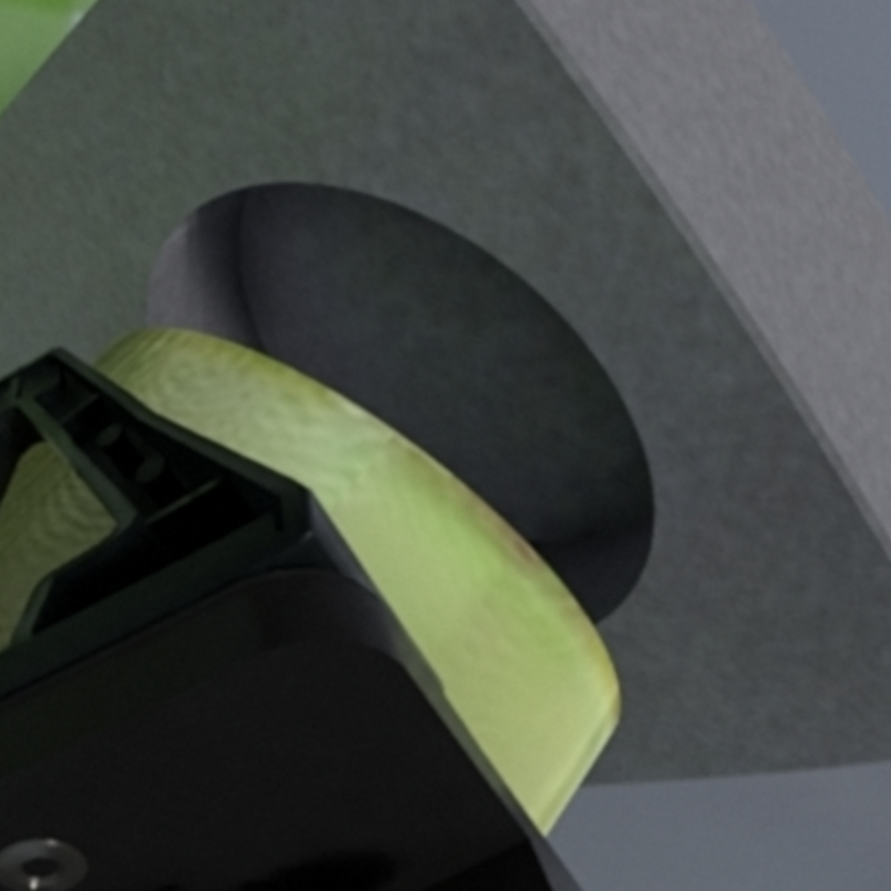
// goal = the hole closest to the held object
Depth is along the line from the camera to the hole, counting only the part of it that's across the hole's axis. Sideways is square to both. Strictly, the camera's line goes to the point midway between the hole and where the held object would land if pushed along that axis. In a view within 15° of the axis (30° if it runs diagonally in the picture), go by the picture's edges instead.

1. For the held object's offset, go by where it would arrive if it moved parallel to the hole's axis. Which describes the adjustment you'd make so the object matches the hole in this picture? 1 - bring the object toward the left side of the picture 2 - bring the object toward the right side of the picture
1

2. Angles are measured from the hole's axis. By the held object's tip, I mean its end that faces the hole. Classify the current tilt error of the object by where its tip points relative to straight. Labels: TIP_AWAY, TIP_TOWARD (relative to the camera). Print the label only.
TIP_TOWARD

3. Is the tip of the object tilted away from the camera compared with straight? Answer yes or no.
no

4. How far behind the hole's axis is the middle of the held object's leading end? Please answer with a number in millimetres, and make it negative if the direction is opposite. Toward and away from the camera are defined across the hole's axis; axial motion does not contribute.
-4.2

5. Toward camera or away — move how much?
4.2 mm away from the camera.

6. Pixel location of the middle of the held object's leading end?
(344, 559)

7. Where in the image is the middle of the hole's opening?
(377, 441)

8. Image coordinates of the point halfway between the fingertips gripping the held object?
(200, 619)

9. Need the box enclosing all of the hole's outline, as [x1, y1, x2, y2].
[147, 183, 654, 645]

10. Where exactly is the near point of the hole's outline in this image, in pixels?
(508, 266)

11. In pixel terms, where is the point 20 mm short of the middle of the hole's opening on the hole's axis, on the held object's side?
(303, 531)

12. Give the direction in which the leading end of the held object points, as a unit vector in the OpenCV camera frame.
[0.58, -0.66, 0.48]

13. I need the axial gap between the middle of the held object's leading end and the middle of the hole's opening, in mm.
22.0 mm

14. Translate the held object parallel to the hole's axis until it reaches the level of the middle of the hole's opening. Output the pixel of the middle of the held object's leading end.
(424, 456)

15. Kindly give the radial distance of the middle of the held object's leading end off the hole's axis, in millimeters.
7.8 mm
